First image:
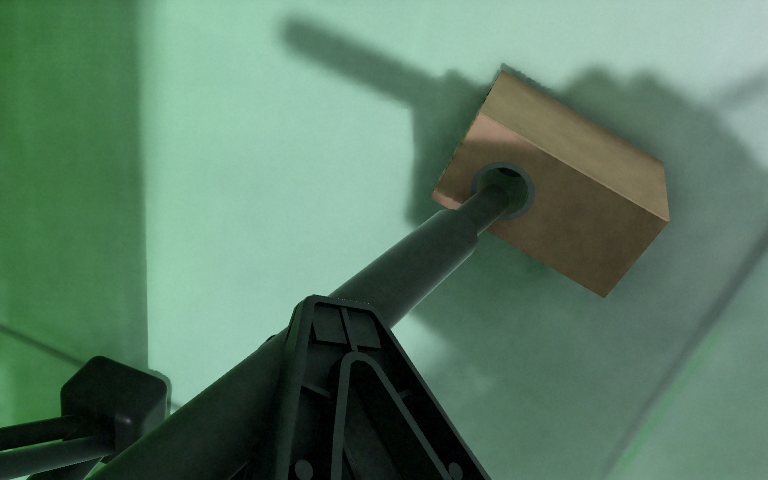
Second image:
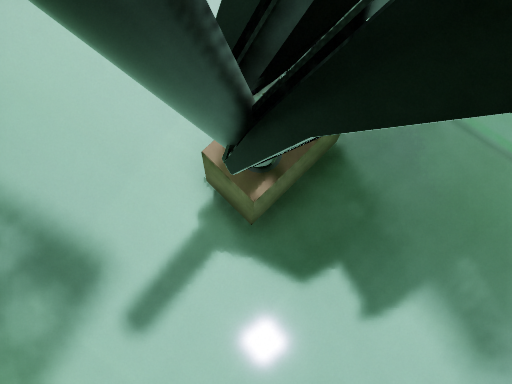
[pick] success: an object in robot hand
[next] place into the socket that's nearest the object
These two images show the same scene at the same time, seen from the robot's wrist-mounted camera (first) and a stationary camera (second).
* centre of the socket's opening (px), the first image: [502, 191]

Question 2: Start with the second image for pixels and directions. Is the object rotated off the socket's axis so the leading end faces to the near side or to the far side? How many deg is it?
13.9° to the far side

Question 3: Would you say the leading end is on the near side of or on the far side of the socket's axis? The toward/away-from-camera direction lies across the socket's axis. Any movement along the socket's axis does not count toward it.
near side
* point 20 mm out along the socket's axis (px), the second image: [262, 130]
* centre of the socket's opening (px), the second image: [260, 151]
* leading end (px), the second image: [262, 155]

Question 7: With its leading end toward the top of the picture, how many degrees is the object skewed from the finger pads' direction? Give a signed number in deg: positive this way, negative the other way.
-0.1
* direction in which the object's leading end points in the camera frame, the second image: [0.09, 0.03, 1.00]

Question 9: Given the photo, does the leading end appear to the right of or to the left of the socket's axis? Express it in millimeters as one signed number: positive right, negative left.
1.1

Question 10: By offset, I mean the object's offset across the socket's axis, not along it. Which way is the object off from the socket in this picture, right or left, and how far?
Right, 1.1 mm

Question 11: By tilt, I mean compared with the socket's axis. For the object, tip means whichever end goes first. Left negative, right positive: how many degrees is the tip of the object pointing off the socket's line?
5.5°

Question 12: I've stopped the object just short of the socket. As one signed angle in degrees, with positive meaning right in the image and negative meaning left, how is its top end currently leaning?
-5.5°
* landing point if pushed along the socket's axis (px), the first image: [496, 196]
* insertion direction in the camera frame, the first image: [0.28, -0.47, 0.84]
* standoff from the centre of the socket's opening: 1.2 mm
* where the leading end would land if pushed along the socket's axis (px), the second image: [262, 156]
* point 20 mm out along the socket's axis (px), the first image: [489, 229]
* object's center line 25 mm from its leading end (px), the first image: [449, 237]
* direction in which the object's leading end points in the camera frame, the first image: [0.52, -0.38, 0.77]
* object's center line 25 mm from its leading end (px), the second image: [256, 147]
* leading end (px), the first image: [495, 198]
